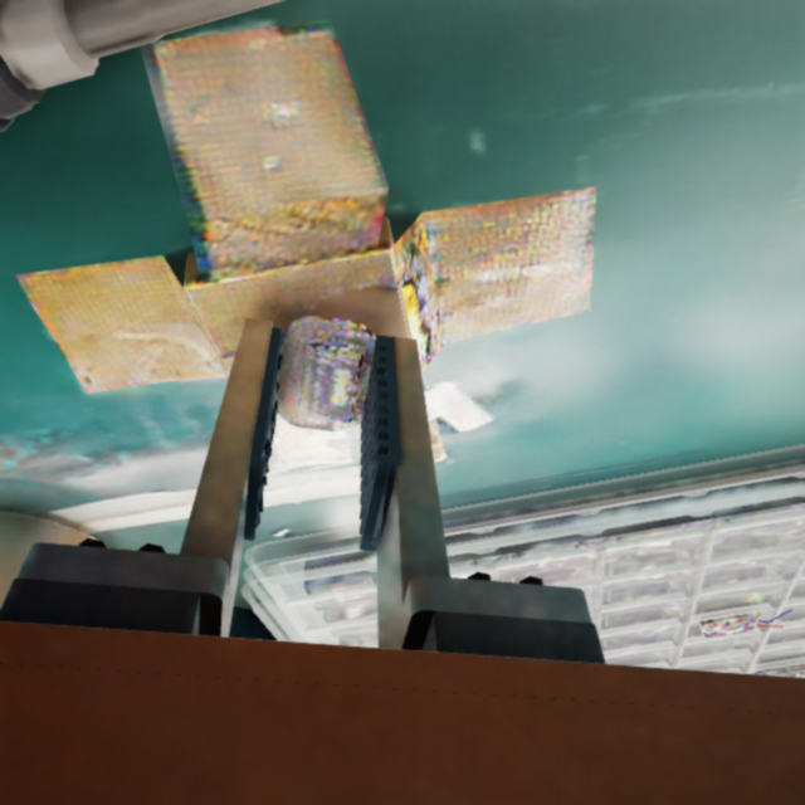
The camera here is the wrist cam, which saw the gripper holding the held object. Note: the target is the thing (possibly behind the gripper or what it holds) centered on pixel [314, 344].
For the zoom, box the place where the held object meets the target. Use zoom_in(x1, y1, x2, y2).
zoom_in(90, 100, 540, 550)
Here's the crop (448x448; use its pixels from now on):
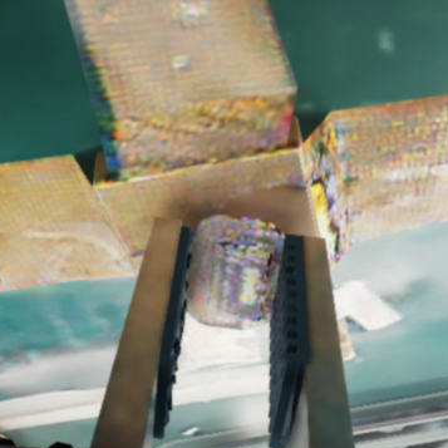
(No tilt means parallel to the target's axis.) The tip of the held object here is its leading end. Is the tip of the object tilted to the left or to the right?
The tip is tilted to the right.
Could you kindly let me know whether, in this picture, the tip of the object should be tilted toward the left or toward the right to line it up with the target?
The tip should be tilted toward the left.
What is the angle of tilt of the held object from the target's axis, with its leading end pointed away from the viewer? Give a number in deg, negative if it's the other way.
+19
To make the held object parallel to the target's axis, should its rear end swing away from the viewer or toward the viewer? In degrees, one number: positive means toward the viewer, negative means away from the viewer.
-19
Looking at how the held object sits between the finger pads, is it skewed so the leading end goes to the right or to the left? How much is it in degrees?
0°
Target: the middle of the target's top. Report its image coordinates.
(223, 243)
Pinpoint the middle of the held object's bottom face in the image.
(234, 274)
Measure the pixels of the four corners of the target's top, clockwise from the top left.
(88, 185), (302, 145), (334, 290), (159, 321)
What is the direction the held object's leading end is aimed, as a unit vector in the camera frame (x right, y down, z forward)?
[-0.06, -0.53, 0.84]
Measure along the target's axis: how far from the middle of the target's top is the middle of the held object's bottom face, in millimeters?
10 mm
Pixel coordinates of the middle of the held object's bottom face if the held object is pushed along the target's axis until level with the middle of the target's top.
(233, 241)
